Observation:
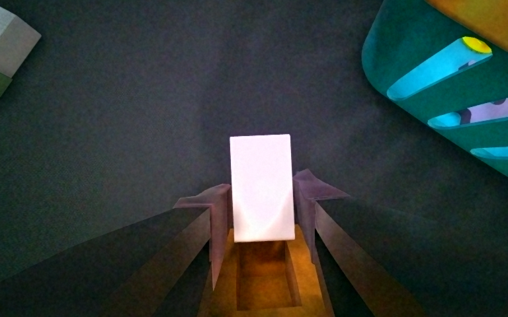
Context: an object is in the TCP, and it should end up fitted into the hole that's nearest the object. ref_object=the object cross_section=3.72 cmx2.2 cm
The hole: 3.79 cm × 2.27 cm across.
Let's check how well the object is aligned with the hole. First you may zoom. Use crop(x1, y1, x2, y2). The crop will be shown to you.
crop(120, 57, 380, 317)
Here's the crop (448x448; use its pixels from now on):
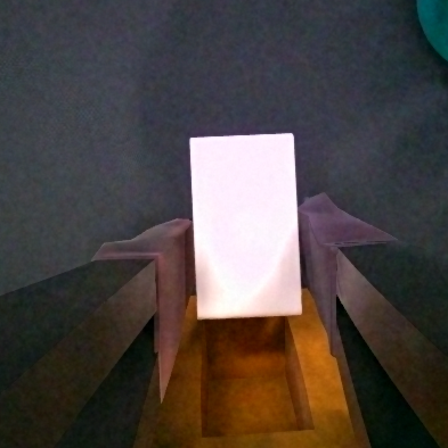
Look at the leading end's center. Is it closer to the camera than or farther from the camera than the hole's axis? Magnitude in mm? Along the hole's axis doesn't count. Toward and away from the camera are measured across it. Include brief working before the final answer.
Leading end at [246, 298], hole at [250, 363]
Gap along the axis ≈ 11.7 mm
Pushed straight in, it lands at [247, 337]
Its miss has a component of 25.4 px farther from the camera
Scale that way ≈ 2.89 px/mm
Offset = 25.4 / 2.89 = 8.8 mm
So: 8.8 mm farther
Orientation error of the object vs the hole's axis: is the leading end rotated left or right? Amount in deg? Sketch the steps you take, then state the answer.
Leading end at [246, 298]
30 mm back along its center line: [240, 174]
If it were straight, that would be at [241, 182]
The difference has a component of 0.7 px left
At about 4.33 px/mm, that's 0.7 / 4.33 = 0.2 mm
Its rear end leans asin(0.2 / 30) = 0° that way
So: 0°
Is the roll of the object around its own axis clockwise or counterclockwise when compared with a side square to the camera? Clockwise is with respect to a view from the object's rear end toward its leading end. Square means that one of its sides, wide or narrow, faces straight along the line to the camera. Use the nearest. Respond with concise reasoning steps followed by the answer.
Across its leading end, its midline runs from [202, 300] to [290, 295]
Square to the camera, that would run from [202, 299] to [290, 296]
So it's rolled about 2° counterclockwise
So: counterclockwise
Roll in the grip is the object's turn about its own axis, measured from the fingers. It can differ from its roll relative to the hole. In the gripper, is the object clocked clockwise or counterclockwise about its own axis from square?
counterclockwise
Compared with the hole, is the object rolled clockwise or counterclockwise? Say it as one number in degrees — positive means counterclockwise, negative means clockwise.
-1
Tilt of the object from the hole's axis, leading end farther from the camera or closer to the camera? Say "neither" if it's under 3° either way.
closer
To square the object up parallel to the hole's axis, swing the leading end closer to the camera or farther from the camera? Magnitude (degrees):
22° farther
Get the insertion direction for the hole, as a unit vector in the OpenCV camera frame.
[0.05, 0.94, 0.34]
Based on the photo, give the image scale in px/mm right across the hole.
4.3
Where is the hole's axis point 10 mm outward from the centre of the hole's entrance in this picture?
[248, 327]
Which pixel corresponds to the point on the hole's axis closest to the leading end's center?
[248, 321]
